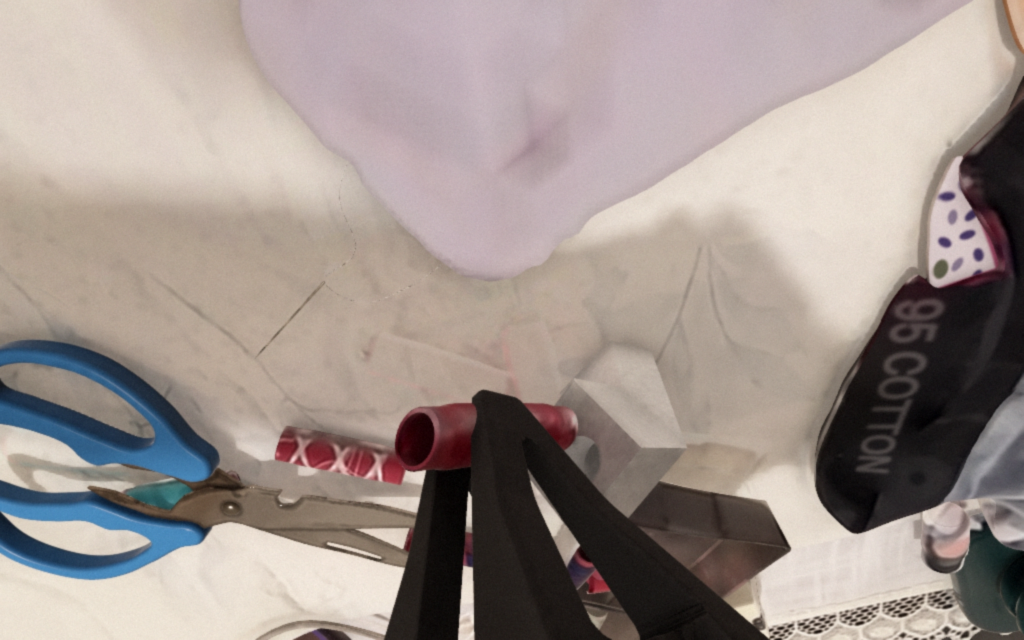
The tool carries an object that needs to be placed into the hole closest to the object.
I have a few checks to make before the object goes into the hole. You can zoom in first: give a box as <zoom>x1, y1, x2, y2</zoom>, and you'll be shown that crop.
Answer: <zoom>390, 250, 660, 520</zoom>
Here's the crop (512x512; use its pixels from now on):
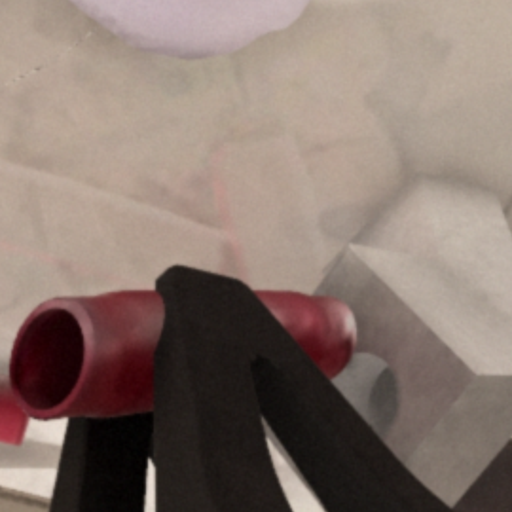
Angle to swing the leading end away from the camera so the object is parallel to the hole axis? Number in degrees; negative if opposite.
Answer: -1
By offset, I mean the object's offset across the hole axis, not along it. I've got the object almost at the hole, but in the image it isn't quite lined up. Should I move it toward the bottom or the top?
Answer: bottom
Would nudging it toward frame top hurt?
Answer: Yes
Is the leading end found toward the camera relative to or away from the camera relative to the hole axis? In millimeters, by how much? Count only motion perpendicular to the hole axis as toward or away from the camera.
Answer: away, 2.0 mm
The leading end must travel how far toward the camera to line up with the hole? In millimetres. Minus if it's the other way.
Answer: 2.0
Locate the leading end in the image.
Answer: (320, 339)
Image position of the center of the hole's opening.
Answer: (354, 403)
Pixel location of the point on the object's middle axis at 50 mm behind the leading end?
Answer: (93, 356)
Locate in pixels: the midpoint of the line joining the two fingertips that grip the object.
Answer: (163, 307)
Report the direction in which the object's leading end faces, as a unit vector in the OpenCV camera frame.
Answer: [0.61, 0.12, 0.78]
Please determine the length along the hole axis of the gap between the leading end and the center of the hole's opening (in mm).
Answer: 7.0 mm
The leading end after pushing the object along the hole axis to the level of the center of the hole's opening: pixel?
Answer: (343, 341)
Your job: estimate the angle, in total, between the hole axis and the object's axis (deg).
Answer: 4°
